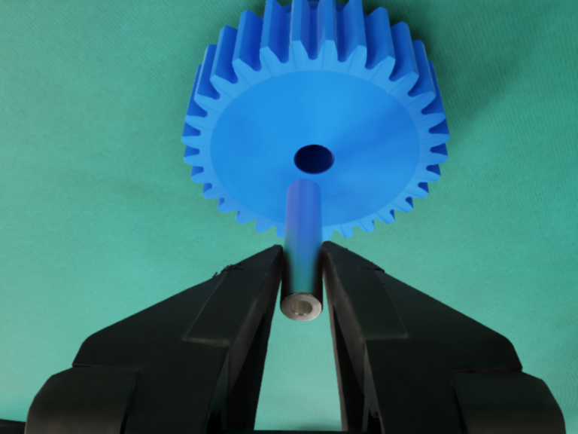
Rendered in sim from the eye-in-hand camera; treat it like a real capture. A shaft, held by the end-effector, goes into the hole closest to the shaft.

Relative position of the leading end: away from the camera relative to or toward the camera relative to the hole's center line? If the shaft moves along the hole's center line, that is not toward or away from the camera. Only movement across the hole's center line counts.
away
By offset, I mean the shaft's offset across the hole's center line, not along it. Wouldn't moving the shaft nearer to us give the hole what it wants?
Yes
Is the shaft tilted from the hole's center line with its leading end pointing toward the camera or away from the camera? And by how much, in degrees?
away, 9°
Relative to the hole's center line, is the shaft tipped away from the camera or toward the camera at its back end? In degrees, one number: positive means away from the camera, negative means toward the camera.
-9
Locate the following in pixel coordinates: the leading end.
(304, 191)
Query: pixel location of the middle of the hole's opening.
(314, 159)
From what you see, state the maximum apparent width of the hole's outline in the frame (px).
38 px
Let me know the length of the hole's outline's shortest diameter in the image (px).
28 px
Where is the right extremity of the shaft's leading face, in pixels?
(321, 192)
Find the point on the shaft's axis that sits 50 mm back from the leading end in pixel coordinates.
(301, 298)
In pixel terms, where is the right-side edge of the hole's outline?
(332, 160)
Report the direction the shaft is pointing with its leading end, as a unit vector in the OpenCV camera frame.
[0.04, -0.64, 0.77]
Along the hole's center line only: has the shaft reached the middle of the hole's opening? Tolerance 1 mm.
no
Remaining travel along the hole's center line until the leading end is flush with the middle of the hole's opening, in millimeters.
15 mm
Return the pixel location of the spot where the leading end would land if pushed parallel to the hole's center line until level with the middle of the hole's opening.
(304, 163)
